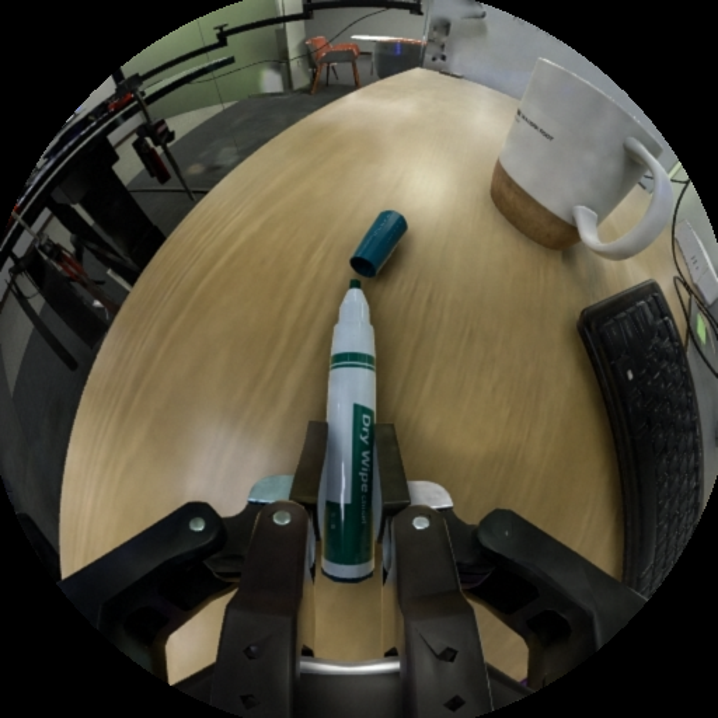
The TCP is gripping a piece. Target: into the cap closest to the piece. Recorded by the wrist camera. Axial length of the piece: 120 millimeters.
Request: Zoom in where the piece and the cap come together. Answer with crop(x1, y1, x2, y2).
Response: crop(240, 180, 390, 330)
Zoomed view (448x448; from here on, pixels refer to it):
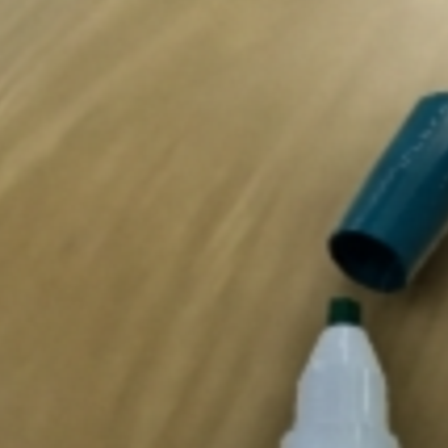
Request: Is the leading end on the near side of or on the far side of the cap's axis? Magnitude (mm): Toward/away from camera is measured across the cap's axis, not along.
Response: near side, 1 mm
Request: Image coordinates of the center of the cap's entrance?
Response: (367, 262)
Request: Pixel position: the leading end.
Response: (341, 296)
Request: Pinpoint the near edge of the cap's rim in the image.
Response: (380, 241)
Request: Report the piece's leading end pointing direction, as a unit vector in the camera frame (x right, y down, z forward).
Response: [0.02, -0.95, 0.30]
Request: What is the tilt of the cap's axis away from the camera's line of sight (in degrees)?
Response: 56°
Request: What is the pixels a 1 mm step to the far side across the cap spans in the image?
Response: 3.6
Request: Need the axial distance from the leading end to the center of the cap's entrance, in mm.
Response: 8 mm
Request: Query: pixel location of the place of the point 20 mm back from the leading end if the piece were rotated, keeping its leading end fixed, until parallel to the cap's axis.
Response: (274, 402)
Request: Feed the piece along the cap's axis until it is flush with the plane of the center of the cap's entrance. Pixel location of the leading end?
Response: (366, 259)
